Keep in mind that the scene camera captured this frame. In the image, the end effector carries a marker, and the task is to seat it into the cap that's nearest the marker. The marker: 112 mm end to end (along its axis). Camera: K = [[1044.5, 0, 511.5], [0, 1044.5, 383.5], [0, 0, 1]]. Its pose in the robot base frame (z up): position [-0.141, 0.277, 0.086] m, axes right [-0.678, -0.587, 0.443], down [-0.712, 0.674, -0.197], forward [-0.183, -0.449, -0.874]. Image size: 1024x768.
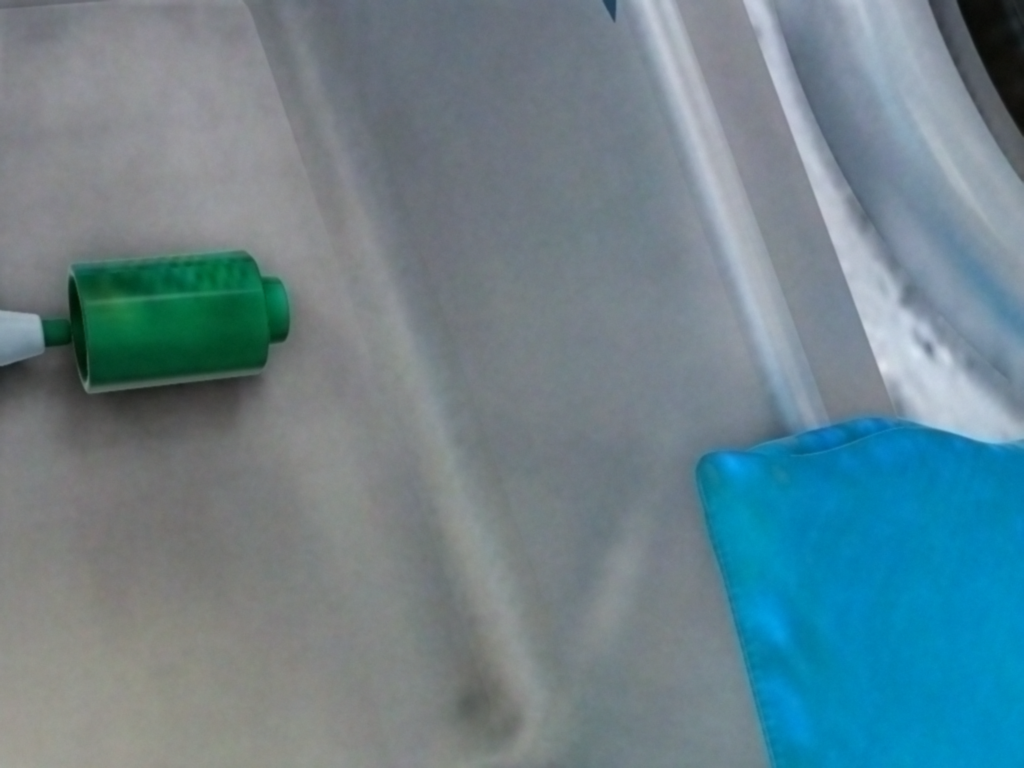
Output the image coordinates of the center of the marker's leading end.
(70,331)
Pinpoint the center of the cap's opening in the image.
(77,328)
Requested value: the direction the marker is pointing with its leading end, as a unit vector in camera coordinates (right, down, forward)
[0.87, -0.13, 0.48]
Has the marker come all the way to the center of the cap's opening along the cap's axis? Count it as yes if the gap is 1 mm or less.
Yes
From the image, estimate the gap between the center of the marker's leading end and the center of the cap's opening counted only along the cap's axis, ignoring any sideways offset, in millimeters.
0.7
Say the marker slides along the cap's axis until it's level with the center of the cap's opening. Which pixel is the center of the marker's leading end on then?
(76,330)
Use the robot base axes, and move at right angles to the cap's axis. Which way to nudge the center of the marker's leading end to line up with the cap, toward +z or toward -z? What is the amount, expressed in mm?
2.1 mm +z
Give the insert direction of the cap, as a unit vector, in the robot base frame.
[-0.59, -0.81, 0.00]
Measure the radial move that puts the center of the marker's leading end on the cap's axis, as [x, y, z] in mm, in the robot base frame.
[-0.3, 0.2, 2.1]
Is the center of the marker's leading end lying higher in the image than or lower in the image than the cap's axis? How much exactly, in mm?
0.2 mm lower
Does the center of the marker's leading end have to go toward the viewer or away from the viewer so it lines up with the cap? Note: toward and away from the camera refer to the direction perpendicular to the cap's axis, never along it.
Toward
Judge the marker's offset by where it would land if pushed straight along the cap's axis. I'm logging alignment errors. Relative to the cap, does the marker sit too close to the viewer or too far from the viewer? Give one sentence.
It sits too far from the viewer.
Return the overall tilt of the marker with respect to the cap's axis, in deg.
0
